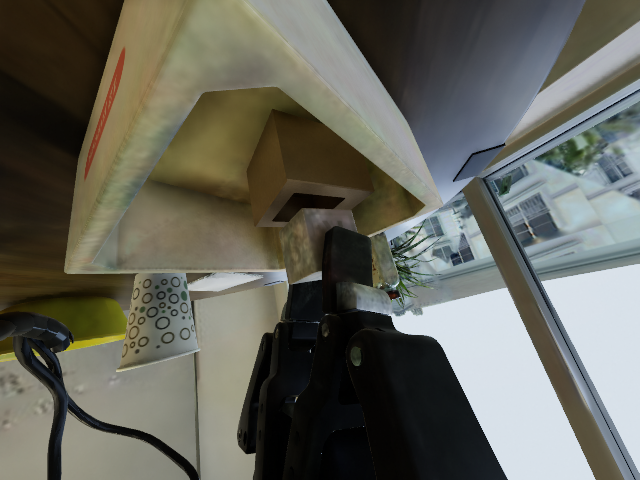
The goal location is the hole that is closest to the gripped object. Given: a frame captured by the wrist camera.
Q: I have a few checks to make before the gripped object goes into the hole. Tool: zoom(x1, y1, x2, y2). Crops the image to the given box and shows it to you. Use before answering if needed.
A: zoom(260, 130, 390, 260)
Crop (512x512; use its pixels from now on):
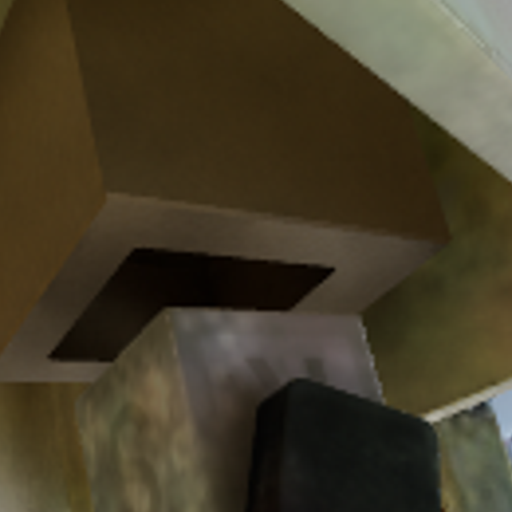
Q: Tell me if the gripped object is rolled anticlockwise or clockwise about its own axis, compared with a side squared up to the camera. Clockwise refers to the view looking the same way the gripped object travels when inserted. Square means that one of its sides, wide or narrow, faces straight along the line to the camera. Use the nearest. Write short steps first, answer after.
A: Across its leading end, its midline runs from (112, 357) to (299, 358)
Square to the camera, that would run from (105, 382) to (318, 332)
So it's rolled about 34° clockwise
So: clockwise
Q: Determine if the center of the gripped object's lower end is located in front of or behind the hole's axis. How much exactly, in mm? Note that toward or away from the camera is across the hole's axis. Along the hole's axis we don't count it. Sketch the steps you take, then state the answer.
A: Leading end at (212, 357), hole at (188, 315)
Gap along the axis ≈ 8.7 mm
Pushed straight in, it lands at (199, 301)
Its miss has a component of 11.3 px toward the viewer
Scale that way ≈ 3.06 px/mm
Offset = 11.3 / 3.06 = 3.7 mm
So: in front, 3.7 mm
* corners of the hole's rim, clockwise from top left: (134, 246), (339, 267), (226, 364), (44, 360)
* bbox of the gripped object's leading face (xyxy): [70, 303, 362, 400]
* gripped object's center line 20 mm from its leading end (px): (244, 497)
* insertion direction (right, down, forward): [-0.22, -0.93, 0.30]
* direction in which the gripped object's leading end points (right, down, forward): [-0.22, -0.94, 0.27]
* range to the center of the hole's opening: 13.0 cm
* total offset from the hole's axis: 4.2 mm
